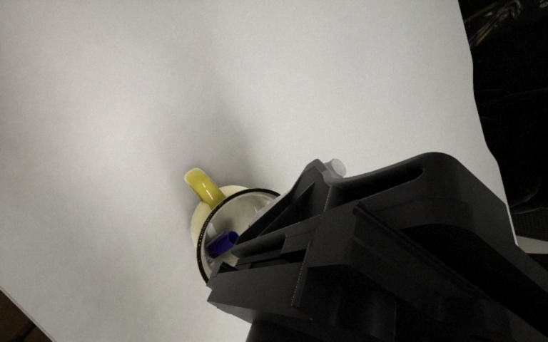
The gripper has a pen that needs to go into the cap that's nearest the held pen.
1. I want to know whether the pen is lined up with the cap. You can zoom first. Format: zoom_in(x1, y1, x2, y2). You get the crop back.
zoom_in(190, 180, 290, 280)
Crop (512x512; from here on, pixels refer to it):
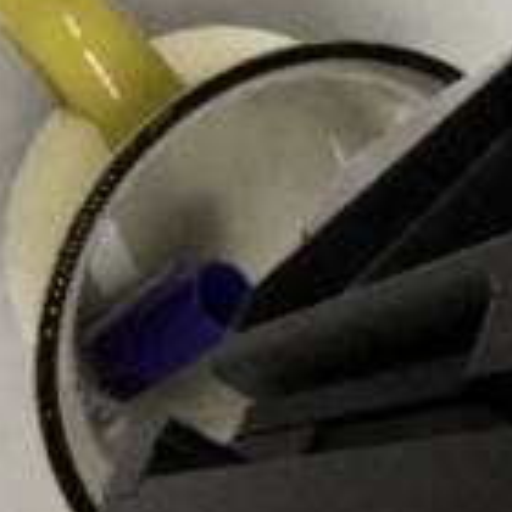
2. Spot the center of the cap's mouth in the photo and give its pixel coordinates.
(225, 296)
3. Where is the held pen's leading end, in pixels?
(304, 242)
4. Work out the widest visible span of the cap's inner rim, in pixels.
67
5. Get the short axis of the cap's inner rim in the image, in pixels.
50
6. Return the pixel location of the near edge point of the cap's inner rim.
(204, 311)
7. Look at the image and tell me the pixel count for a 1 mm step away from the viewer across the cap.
3.8
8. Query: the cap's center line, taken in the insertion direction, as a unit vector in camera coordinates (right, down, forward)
[-0.67, 0.55, 0.50]
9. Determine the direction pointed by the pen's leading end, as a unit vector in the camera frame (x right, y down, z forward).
[-0.53, 0.48, 0.70]
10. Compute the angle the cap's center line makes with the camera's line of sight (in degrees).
43
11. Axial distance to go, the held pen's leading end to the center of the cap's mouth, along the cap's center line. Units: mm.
22.8 mm
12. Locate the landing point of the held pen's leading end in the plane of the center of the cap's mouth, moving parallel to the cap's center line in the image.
(234, 291)
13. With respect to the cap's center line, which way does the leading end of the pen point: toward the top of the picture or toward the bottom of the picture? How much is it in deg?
Hard to tell from this view: somewhere between 16 degrees up and 17 degrees down. A closer look or another angle would help.
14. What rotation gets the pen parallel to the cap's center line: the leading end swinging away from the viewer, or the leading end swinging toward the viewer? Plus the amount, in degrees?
Hard to tell from this view: somewhere between 40 degrees toward and 7 degrees toward. A closer look or another angle would help.
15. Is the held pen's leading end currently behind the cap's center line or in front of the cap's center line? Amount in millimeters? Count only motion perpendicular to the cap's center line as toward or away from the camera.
2.7 mm behind
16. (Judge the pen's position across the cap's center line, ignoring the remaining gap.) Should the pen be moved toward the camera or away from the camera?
toward the camera
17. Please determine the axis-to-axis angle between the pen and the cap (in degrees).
15
